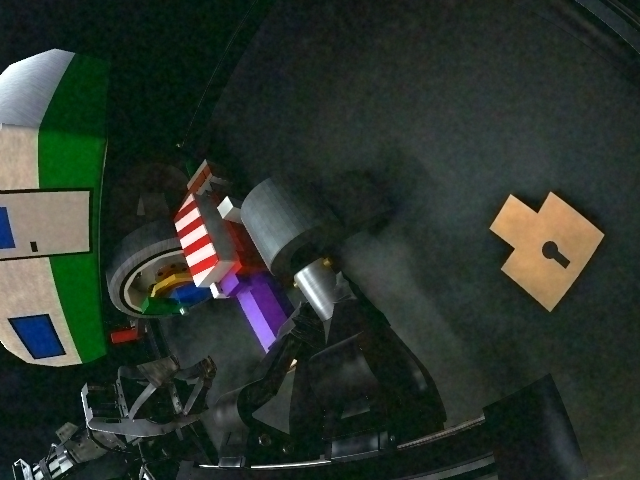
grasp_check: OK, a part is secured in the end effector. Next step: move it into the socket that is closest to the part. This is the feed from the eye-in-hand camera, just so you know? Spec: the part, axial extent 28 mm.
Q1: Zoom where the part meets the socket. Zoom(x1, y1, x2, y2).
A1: zoom(240, 230, 360, 350)
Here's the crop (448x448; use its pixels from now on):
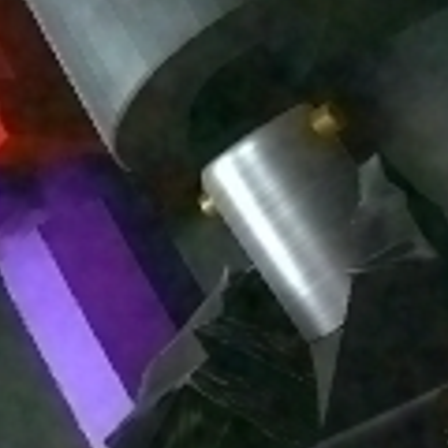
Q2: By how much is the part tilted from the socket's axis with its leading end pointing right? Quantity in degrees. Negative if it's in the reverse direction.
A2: 0
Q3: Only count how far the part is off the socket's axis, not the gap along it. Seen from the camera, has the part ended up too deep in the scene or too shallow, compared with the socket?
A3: Too shallow
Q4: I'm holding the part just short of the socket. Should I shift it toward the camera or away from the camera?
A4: I should shift it away from the camera.
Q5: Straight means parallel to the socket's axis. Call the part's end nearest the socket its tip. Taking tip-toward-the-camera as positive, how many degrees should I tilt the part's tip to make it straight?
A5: -15 degrees
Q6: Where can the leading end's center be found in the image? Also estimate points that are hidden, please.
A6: (254, 138)
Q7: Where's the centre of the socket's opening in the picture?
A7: (255, 81)
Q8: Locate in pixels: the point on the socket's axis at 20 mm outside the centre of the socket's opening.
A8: (329, 191)
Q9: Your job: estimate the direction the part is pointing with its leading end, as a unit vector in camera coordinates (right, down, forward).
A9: [-0.55, -0.82, 0.16]
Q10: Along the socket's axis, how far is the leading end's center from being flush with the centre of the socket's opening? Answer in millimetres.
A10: 8 mm
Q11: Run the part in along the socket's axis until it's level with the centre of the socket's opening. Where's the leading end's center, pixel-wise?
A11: (225, 93)
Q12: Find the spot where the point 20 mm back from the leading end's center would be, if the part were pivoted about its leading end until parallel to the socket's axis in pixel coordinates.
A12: (330, 254)
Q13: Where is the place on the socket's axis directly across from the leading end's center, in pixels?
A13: (285, 125)
